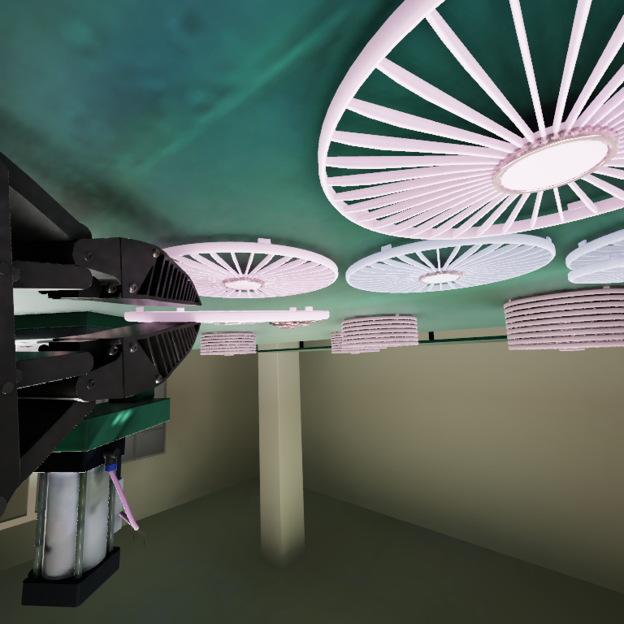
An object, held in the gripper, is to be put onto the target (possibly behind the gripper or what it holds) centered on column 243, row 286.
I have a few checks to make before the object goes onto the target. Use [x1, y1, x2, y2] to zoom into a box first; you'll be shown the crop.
[90, 160, 390, 460]
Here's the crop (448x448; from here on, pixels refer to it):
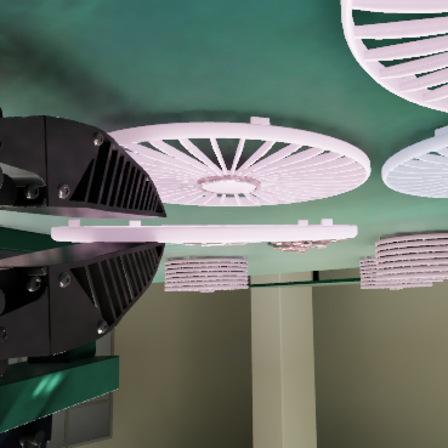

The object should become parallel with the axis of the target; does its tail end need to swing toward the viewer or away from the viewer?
toward

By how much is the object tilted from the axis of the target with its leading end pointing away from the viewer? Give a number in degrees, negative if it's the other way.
-8

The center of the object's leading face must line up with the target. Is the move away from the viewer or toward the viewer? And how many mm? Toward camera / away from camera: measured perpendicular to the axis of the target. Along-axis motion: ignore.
Can't tell exactly from this view: probably between 6.0 mm toward and 7.0 mm away. I'd look again from closer, or from another side.

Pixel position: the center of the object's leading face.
[214, 219]

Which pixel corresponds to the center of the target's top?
[229, 188]

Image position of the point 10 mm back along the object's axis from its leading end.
[215, 240]

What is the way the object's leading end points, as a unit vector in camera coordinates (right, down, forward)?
[0.00, -1.00, -0.01]

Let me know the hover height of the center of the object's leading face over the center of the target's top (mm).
15.4

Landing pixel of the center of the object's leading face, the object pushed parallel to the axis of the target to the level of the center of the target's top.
[214, 189]

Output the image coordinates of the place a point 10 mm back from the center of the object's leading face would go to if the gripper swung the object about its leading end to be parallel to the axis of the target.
[215, 239]

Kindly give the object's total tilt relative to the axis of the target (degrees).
8
